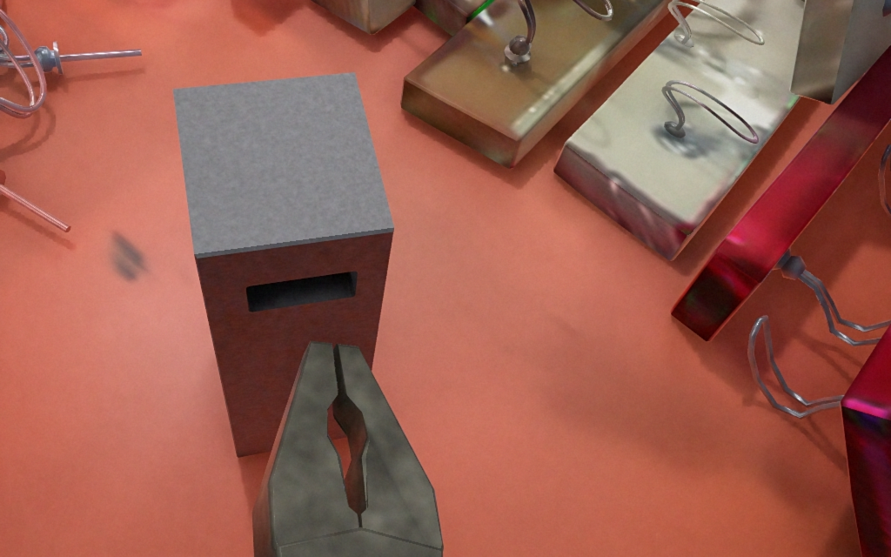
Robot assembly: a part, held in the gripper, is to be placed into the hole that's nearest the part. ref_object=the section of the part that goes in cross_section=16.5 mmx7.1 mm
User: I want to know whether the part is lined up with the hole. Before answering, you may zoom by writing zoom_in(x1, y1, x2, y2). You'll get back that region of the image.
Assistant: zoom_in(160, 137, 580, 557)
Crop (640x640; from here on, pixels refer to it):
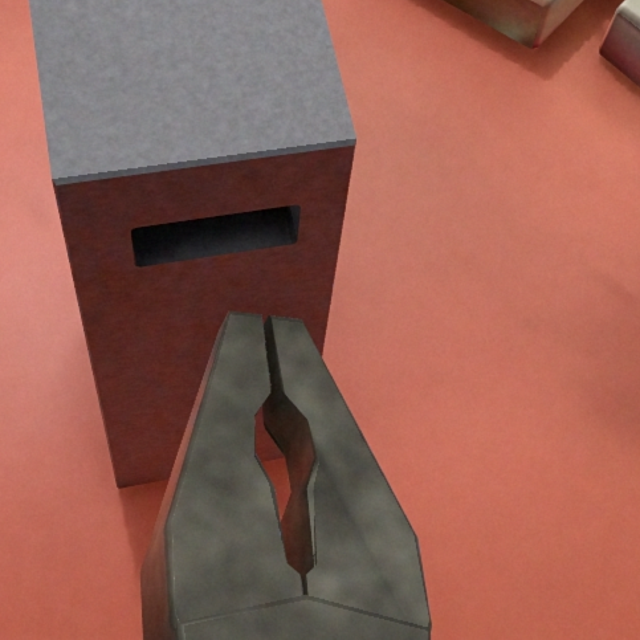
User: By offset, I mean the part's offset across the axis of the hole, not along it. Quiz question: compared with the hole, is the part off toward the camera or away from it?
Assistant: Toward it
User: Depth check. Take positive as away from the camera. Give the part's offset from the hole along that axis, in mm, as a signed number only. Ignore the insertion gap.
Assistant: -1.6
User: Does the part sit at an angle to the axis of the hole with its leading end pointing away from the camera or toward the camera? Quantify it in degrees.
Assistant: away, 11°
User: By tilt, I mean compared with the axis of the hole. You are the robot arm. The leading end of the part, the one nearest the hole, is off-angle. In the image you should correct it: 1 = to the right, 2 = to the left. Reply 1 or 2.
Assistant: 2
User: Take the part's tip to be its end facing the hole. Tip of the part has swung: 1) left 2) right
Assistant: 2
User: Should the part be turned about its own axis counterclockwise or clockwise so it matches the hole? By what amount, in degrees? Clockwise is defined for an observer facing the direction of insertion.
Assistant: counterclockwise, 18°
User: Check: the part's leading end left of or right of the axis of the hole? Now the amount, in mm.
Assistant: right, 2.7 mm
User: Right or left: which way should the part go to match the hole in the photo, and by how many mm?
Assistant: Left, 2.7 mm
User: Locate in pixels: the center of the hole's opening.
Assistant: (217, 236)
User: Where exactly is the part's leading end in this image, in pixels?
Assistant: (259, 325)
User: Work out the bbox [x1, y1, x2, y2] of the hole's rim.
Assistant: [130, 203, 301, 267]
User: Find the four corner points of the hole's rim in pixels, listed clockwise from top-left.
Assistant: (130, 228), (301, 203), (297, 243), (135, 267)
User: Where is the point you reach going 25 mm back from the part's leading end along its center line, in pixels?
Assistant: (279, 537)
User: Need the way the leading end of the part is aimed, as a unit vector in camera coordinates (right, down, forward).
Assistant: [-0.16, -0.76, 0.63]
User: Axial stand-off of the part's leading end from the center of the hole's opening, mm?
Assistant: 12.5 mm
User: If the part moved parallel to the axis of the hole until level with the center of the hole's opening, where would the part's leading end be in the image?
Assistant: (239, 224)
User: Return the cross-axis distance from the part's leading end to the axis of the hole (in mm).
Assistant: 3.1 mm
